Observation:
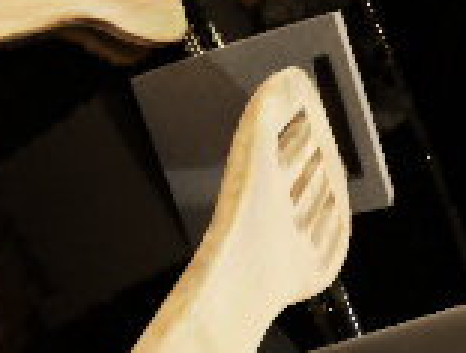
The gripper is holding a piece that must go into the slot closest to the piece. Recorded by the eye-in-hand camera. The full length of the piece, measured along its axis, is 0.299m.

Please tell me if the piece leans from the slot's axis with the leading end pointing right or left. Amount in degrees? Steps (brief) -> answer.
Leading end at [324, 135]
50 mm back along its center line: [301, 183]
If it were straight, that would be at [302, 169]
The difference has a component of 0.4 px left
At about 3.7 px/mm, that's 0.4 / 3.7 = 0.1 mm
Its back end leans asin(0.1 / 50) = 0° that way
Answer: 0°

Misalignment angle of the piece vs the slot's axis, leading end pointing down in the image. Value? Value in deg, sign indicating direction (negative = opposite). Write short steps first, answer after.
Leading end at [324, 135]
50 mm back along its center line: [301, 183]
If it were straight, that would be at [302, 169]
The difference has a component of 13.7 px down in the image
At about 3.58 px/mm, that's 13.7 / 3.58 = 3.8 mm
Its back end leans asin(3.8 / 50) = 4° that way, so its leading end points up in the image
Answer: -4

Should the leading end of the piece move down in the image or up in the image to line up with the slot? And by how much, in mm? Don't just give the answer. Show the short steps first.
Leading end at [324, 135], slot at [334, 119]
Gap along the axis ≈ 19.5 mm
Pushed straight in, it lands at [331, 125]
Its miss has a component of 6.6 px down in the image
Scale that way ≈ 2.74 px/mm
Offset = 6.6 / 2.74 = 2.4 mm
Answer: up, 2.4 mm
